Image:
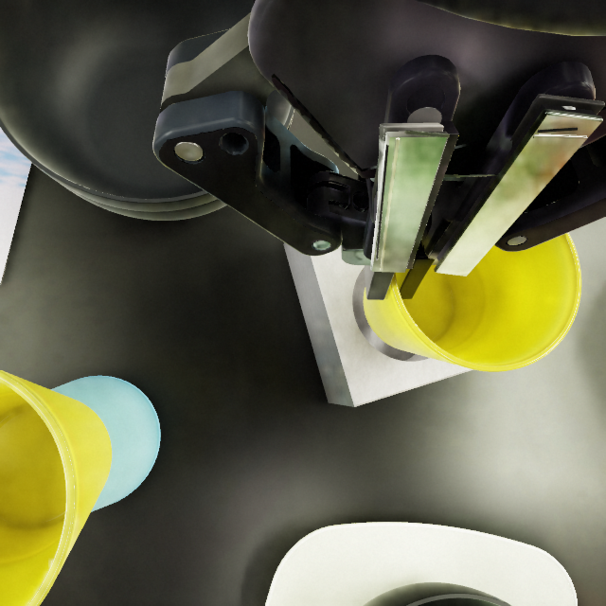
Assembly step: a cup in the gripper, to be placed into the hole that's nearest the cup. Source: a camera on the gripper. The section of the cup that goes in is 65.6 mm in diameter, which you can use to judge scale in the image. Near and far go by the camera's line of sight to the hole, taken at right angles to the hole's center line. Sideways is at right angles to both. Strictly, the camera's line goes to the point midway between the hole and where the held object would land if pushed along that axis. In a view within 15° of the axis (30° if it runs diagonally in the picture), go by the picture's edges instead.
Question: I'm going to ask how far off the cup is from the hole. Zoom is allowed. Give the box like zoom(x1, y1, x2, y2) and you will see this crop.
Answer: zoom(280, 180, 510, 410)
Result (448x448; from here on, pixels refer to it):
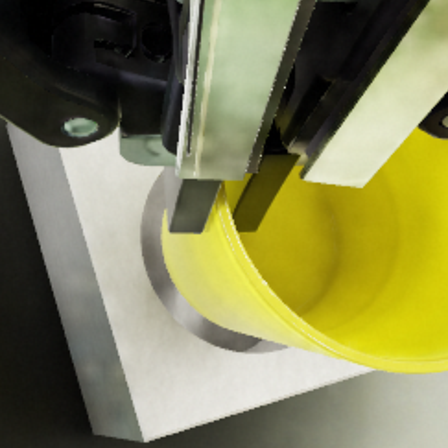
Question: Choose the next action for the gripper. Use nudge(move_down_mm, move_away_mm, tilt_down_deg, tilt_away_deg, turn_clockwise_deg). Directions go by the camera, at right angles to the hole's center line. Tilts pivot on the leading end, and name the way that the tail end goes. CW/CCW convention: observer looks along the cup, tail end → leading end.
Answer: nudge(-0.2, 0.0, 0, 3, 0)
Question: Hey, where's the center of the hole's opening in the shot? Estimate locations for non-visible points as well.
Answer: x=248, y=241
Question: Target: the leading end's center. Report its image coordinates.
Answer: x=251, y=240
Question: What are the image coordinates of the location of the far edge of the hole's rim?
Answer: x=338, y=199
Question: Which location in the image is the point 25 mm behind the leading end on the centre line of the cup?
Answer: x=285, y=225
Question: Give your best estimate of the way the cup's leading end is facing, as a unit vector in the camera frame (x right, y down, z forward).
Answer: [-0.12, 0.17, 0.98]
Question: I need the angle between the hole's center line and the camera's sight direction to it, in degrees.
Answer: 26
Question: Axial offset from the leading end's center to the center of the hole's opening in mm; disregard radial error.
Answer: 2 mm
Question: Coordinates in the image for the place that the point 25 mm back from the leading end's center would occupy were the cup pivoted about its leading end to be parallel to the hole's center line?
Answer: x=290, y=222
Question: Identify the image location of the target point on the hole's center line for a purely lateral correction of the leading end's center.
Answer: x=251, y=240
